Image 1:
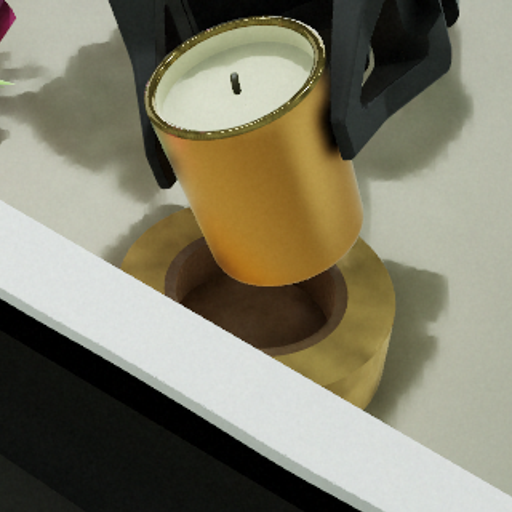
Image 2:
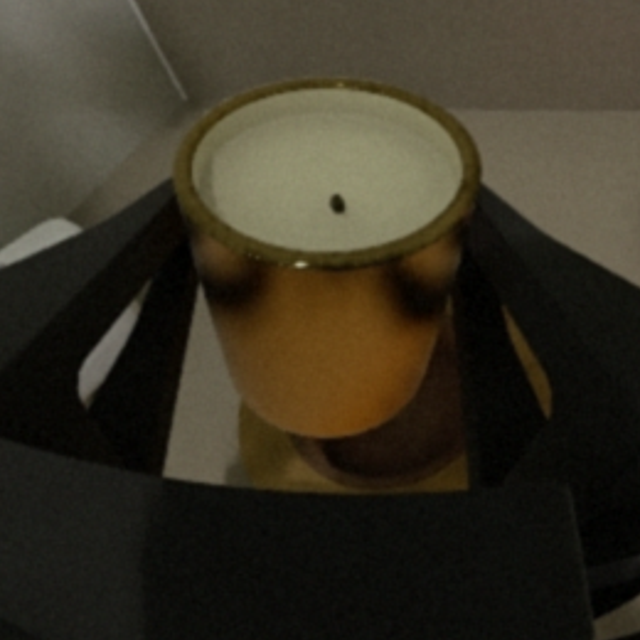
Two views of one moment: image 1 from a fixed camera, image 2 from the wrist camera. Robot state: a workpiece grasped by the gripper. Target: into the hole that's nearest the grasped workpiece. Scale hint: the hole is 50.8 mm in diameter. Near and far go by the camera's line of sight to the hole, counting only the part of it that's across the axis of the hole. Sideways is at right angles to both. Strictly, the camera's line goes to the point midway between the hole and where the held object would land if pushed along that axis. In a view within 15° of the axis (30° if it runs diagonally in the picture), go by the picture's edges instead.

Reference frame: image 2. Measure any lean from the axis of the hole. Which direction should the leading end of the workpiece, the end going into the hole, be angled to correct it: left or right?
right

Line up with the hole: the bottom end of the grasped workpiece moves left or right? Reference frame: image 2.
Right

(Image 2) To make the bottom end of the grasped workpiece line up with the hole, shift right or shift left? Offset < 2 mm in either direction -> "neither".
Right
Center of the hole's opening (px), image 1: [255, 289]
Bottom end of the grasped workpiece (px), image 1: [288, 234]
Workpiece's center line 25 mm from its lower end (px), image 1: [267, 173]
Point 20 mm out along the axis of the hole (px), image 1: [261, 243]
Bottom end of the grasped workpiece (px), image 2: [326, 355]
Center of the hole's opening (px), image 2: [386, 391]
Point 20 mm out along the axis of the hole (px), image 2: [363, 357]
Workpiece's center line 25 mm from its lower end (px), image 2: [326, 292]
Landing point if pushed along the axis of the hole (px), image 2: [357, 397]
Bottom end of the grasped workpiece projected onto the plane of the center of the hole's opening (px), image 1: [280, 291]

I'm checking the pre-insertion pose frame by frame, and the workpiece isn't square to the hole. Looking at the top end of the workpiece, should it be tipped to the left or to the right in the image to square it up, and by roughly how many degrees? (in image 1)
To the right, about 20°

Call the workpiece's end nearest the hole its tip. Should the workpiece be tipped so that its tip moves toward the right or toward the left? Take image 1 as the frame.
Its tip should move toward the left.
